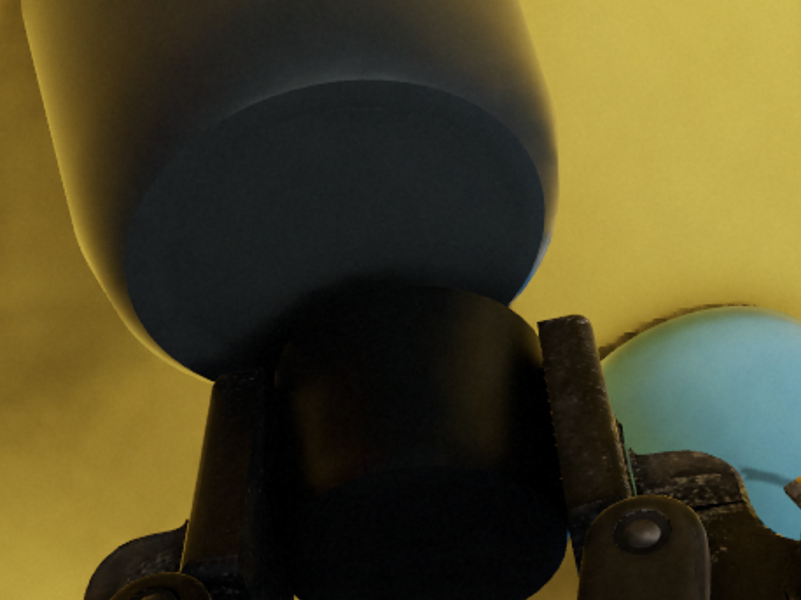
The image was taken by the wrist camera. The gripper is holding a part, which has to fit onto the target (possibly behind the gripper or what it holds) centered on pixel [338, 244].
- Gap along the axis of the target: 6.3 mm
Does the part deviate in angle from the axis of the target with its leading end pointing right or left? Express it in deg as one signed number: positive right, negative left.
9
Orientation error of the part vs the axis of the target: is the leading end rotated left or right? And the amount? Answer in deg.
9 degrees right
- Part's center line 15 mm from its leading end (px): (418, 471)
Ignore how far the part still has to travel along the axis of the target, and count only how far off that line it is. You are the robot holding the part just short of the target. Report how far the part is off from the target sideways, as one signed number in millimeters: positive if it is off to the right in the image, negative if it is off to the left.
+4.6 mm
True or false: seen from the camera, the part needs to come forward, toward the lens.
True
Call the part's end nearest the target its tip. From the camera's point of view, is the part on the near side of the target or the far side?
The far side.
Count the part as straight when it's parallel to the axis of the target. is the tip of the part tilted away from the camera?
no
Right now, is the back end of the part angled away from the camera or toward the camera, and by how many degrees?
Away from the camera, 3 degrees
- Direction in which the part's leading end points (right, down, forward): [-0.05, -0.62, 0.78]
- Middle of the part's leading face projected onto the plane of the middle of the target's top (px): (401, 345)
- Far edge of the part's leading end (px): (433, 458)
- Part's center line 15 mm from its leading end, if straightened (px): (435, 464)
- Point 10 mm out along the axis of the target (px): (352, 296)
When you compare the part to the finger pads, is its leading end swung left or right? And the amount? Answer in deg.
0 degrees
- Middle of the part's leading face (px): (411, 378)
